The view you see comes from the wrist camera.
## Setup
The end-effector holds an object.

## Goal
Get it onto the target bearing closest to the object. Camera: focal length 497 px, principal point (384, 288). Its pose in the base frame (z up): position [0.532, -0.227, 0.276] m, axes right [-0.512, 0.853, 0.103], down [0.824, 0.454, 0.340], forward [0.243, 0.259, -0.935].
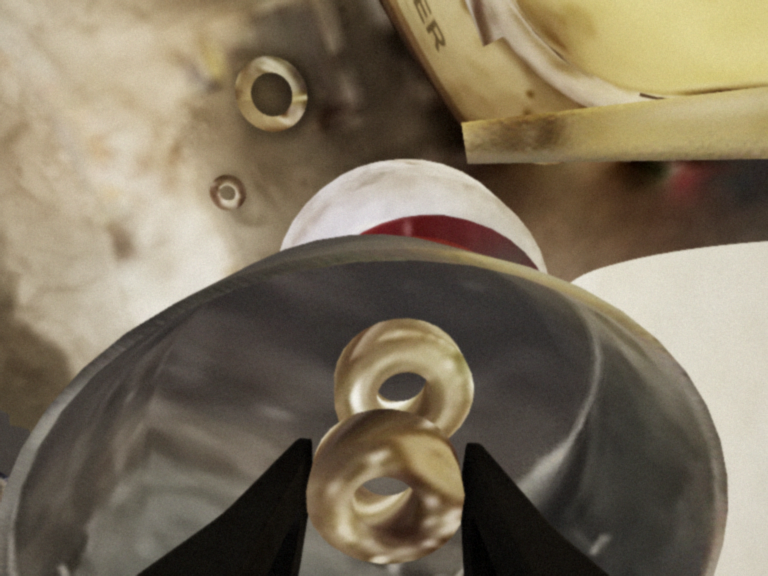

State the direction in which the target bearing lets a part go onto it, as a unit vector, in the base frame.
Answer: [0.00, 0.00, -1.00]
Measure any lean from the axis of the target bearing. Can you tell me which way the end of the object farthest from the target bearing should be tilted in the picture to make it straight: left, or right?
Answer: Right
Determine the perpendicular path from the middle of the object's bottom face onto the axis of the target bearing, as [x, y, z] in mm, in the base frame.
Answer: [-5.9, 6.1, 0.0]
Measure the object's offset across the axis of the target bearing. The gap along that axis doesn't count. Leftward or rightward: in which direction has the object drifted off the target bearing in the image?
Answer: Leftward
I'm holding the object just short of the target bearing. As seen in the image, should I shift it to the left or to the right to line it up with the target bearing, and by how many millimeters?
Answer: To the right, 9 mm
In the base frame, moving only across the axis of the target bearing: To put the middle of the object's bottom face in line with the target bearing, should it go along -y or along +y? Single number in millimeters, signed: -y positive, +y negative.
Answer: -6
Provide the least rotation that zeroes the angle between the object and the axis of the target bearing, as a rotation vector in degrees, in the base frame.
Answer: [-7, -4, 0]
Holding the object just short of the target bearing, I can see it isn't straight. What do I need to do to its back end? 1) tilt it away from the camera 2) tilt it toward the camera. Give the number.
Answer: 1
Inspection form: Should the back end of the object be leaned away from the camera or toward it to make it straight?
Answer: The back end should be leaned 2° away from the camera.
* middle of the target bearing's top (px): (404, 397)
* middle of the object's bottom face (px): (386, 471)
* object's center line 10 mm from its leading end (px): (384, 503)
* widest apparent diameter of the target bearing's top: 141 px
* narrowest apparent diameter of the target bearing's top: 120 px
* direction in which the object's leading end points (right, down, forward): [0.04, -0.34, 0.94]
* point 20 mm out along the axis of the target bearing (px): (416, 441)
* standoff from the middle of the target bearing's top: 28 mm
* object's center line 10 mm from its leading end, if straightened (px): (391, 503)
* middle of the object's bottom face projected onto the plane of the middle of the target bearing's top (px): (375, 404)
